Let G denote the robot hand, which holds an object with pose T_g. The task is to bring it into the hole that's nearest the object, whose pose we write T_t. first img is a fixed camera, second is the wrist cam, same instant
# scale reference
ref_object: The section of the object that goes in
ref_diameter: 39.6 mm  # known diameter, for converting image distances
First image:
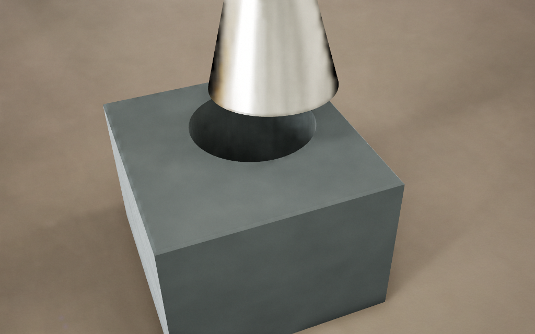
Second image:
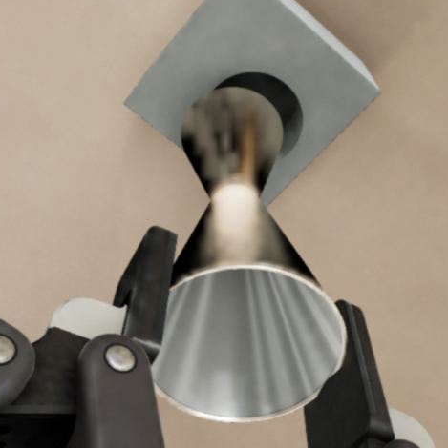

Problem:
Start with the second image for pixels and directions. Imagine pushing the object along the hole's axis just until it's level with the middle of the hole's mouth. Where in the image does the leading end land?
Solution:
(233, 121)
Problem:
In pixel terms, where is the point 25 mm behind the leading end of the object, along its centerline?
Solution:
(233, 164)
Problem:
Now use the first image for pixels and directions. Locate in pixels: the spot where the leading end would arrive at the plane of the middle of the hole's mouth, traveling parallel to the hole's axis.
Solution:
(273, 128)
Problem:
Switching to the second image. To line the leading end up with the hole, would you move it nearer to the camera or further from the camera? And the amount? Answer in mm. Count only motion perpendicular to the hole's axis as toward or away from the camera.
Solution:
nearer, 1 mm
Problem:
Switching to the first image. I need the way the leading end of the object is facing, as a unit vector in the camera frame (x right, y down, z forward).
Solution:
[0.04, 0.84, 0.55]
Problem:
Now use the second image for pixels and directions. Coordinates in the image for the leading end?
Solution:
(232, 134)
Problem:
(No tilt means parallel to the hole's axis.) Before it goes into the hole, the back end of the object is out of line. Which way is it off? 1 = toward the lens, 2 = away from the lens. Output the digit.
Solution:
2
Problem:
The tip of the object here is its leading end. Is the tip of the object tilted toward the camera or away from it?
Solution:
toward
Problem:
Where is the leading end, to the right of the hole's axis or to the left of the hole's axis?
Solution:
left
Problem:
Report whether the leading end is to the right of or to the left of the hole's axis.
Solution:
left
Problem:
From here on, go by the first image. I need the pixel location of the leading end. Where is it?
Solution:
(273, 86)
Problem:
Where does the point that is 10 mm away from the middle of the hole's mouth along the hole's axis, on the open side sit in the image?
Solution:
(251, 96)
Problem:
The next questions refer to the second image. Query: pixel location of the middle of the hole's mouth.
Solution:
(252, 121)
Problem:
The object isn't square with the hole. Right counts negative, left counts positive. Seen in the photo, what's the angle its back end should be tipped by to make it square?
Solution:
4°
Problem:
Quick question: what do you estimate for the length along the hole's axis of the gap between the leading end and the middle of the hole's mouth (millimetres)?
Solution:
16 mm
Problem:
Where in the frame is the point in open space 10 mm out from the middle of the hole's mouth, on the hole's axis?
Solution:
(252, 129)
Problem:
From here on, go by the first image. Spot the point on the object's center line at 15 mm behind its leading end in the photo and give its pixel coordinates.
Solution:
(271, 39)
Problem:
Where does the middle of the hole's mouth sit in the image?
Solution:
(252, 122)
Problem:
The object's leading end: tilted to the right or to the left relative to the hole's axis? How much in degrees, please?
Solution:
right, 1 deg
